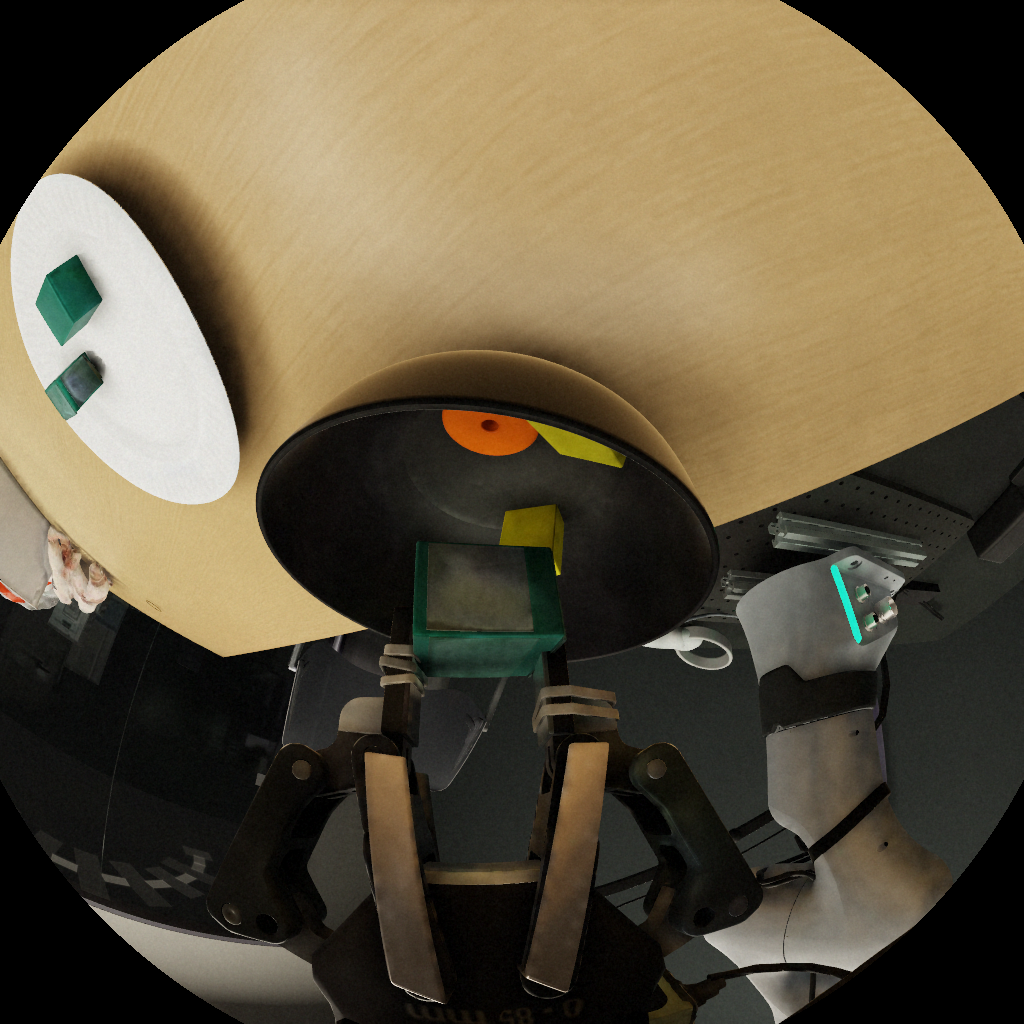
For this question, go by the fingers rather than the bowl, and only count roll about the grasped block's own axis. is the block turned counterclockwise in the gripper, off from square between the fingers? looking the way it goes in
no
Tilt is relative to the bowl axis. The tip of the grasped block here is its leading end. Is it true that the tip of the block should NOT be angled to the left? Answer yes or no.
yes
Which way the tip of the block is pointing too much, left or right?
It points too much to the left.
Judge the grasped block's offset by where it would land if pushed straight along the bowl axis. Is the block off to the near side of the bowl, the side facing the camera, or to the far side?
near
